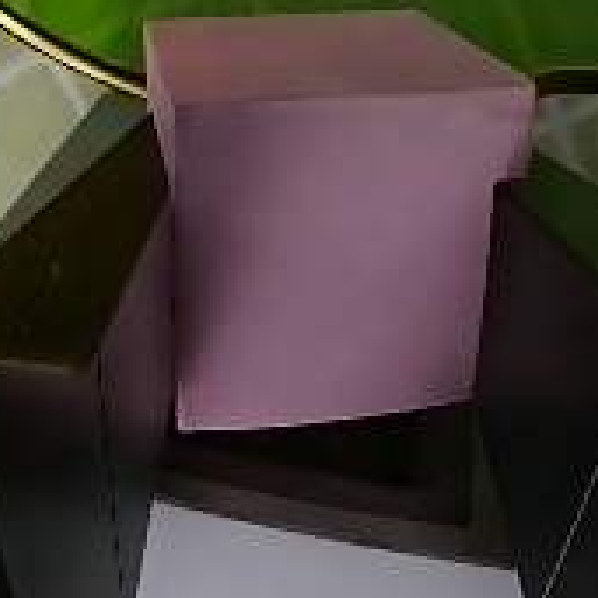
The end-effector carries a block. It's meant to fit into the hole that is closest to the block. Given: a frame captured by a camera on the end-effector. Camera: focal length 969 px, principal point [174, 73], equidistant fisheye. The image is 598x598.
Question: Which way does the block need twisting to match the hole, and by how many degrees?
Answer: Clockwise, 20°

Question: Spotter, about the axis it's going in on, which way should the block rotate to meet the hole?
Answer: Clockwise

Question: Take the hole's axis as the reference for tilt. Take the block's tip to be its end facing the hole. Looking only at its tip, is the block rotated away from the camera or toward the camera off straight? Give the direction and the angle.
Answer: Toward the camera, 8°

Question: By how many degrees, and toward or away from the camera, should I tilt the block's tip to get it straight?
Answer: 8 degrees, away from the camera.

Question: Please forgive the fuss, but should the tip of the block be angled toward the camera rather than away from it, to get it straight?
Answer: No

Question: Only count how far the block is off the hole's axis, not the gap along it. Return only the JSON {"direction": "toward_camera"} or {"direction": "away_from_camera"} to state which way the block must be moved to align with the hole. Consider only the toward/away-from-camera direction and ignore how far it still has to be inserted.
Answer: {"direction": "away_from_camera"}

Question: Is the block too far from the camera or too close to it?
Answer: Too close to the camera, by 3.0 mm.

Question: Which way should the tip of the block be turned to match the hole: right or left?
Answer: Left

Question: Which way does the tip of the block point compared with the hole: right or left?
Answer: Right
